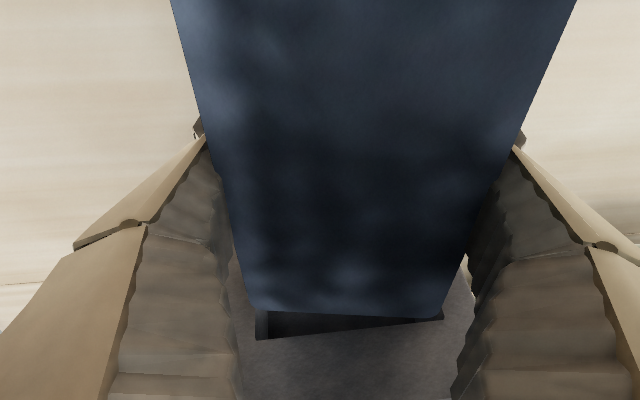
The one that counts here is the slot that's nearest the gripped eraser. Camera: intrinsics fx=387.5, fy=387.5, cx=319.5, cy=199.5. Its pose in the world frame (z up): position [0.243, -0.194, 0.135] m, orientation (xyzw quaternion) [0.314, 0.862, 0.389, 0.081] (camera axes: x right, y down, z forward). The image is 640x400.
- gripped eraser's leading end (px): (343, 280)
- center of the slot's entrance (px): (345, 291)
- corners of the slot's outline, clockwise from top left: (255, 265), (421, 248), (445, 319), (254, 340)
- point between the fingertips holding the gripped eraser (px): (351, 161)
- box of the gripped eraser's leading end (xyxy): [254, 247, 434, 320]
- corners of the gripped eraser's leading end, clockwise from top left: (267, 247), (421, 253), (434, 320), (254, 312)
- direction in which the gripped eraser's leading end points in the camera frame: [0.00, 0.74, 0.67]
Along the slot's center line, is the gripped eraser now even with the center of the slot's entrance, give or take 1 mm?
no
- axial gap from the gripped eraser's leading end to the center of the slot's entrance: 0.55 cm
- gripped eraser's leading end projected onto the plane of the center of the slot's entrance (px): (343, 289)
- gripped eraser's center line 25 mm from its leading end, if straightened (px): (345, 234)
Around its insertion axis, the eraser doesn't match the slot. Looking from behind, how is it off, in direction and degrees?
Clockwise by 9°
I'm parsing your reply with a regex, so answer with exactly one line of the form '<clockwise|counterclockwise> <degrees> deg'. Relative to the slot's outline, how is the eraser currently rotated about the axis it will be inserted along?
clockwise 9 deg
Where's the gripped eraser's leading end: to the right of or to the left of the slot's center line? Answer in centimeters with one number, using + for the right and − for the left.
-0.06
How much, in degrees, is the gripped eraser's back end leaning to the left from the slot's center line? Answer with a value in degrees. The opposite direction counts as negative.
-1
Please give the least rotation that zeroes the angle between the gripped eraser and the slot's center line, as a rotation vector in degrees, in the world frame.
[-3, 2, 2]
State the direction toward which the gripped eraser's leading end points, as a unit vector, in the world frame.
[0.61, 0.79, 0.07]
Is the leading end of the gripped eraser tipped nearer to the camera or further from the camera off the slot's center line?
nearer
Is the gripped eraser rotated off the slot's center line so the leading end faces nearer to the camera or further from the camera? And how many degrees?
4° nearer
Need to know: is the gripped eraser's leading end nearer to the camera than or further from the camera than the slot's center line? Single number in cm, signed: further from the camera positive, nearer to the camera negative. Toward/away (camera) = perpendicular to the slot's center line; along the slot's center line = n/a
0.06
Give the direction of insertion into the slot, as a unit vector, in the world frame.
[0.59, 0.81, 0.00]
